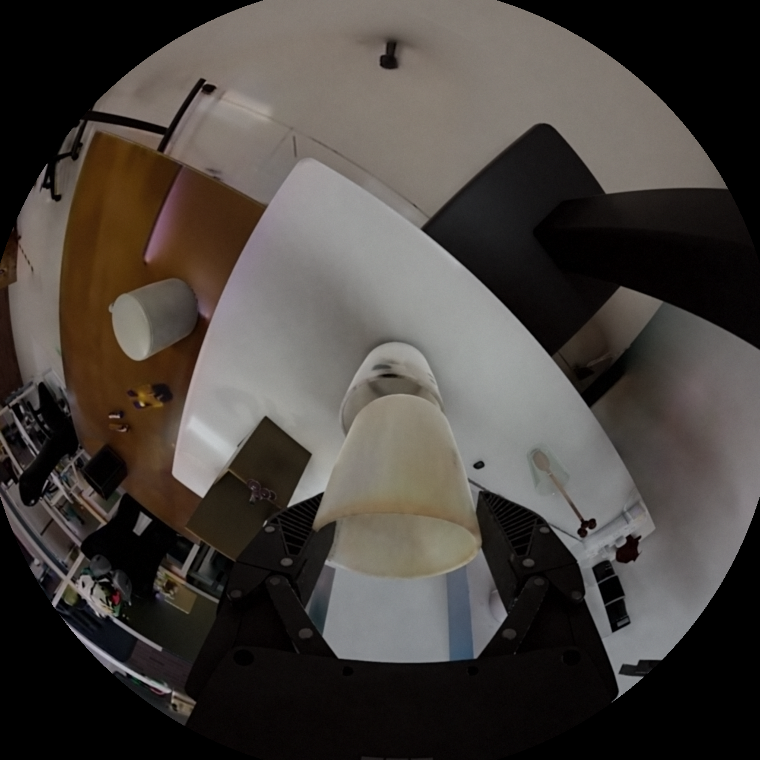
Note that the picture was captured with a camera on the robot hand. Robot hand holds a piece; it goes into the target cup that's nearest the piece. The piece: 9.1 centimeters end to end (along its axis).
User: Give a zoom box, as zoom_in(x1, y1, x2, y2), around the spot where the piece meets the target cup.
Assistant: zoom_in(220, 310, 520, 610)
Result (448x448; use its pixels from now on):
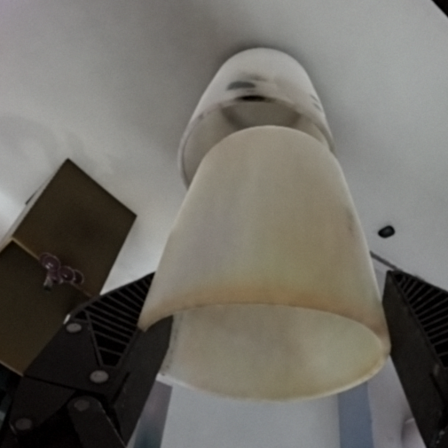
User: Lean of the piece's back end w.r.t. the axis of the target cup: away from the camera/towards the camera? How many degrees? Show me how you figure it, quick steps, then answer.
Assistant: Leading end at [270, 182]
50 mm back along its center line: [266, 267]
If it were straight, that would be at [267, 263]
The difference has a component of 4.3 px away from the camera
At about 1.68 px/mm, that's 4.3 / 1.68 = 2.6 mm
Its back end leans asin(2.6 / 50) = 3° that way, so its leading end points towards the camera
Final answer: Away, 3°
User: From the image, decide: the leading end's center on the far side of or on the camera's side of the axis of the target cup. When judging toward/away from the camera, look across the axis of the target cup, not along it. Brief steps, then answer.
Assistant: Leading end at [270, 182], target cup at [256, 169]
Gap along the axis ≈ 14.9 mm
Pushed straight in, it lands at [270, 163]
Its miss has a component of 6.5 px towards the camera
Scale that way ≈ 1.61 px/mm
Offset = 6.5 / 1.61 = 4.0 mm
Final answer: Camera's side
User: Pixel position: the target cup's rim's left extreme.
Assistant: [182, 165]
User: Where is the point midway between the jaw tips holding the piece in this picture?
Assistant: [264, 287]
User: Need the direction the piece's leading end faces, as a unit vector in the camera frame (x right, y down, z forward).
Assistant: [0.09, -0.50, 0.86]
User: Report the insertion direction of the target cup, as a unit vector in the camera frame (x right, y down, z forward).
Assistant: [0.08, -0.46, 0.88]
